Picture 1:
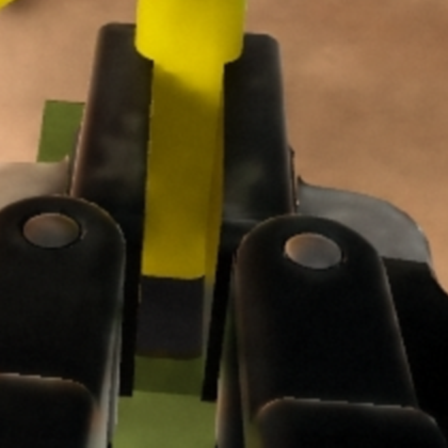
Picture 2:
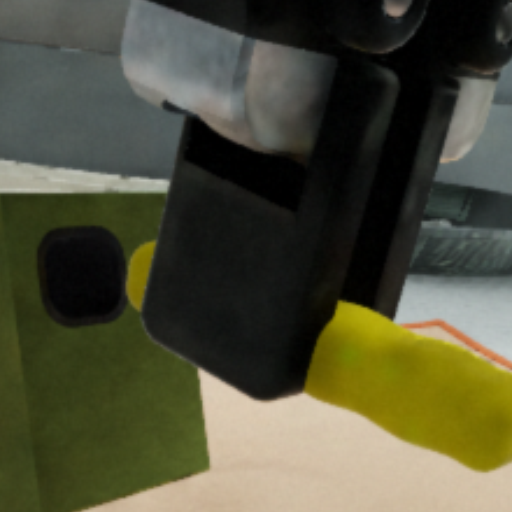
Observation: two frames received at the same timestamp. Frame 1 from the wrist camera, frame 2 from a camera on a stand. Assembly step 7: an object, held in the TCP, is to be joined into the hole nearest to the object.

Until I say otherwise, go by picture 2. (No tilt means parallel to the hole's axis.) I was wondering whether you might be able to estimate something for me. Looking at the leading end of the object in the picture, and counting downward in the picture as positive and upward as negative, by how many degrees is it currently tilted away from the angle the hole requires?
-23°
